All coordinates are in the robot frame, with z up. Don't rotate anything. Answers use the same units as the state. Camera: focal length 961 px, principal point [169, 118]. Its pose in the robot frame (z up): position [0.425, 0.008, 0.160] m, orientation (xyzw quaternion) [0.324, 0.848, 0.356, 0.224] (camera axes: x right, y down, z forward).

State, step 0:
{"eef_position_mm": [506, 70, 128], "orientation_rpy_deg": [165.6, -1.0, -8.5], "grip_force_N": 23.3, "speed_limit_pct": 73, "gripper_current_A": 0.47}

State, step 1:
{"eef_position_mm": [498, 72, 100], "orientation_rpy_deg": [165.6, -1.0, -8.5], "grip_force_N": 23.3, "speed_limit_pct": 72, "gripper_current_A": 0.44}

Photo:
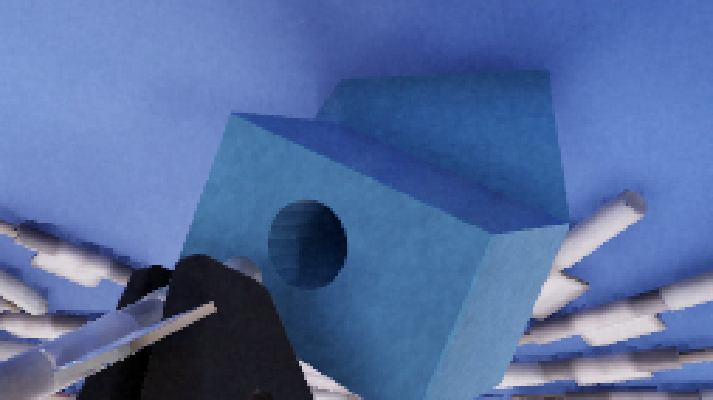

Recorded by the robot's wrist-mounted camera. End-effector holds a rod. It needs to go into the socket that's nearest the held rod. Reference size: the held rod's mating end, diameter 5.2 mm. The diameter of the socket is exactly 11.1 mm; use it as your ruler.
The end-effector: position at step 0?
[506, 70, 128]
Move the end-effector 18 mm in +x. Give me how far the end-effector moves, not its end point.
[18, 0, 0]
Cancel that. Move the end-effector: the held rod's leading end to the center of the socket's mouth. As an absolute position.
[490, 75, 97]
